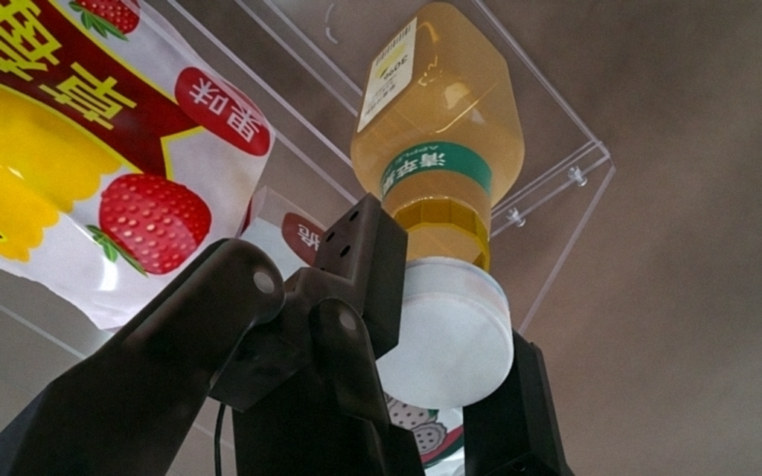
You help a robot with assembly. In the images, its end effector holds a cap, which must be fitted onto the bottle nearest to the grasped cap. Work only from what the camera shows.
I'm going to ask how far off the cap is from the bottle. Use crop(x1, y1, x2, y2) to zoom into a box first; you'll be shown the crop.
crop(310, 150, 530, 370)
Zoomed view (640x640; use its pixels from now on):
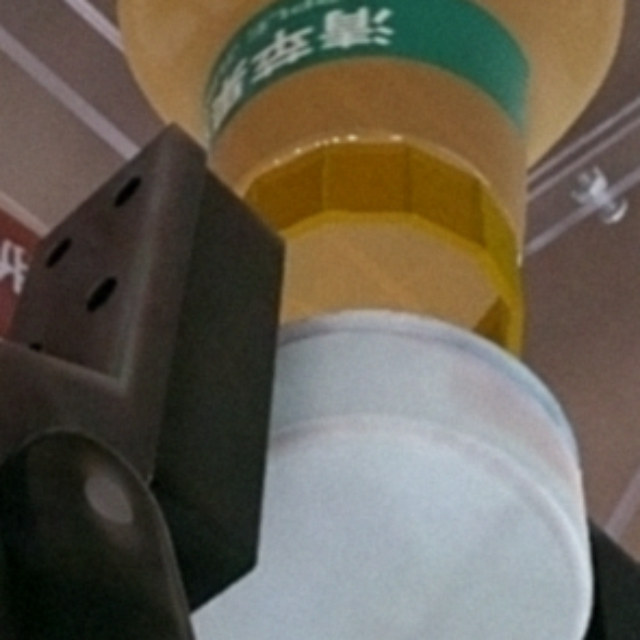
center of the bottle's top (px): (365, 338)
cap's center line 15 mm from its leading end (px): (367, 589)
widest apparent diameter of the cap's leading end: 416 px
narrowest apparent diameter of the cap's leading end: 328 px
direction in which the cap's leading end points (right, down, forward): [0.09, -0.51, 0.85]
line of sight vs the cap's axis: 38°
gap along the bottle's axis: 21.8 mm
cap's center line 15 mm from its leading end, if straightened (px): (368, 601)
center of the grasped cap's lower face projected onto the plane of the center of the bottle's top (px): (369, 336)
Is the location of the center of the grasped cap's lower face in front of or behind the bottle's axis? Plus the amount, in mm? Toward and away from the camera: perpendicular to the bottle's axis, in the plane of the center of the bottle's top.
in front, 0.3 mm
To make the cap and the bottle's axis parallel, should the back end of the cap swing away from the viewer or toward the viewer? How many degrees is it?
away, 6°
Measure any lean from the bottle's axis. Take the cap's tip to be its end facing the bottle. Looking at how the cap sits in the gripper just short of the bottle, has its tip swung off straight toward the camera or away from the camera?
Its tip has swung 6° away from the camera.
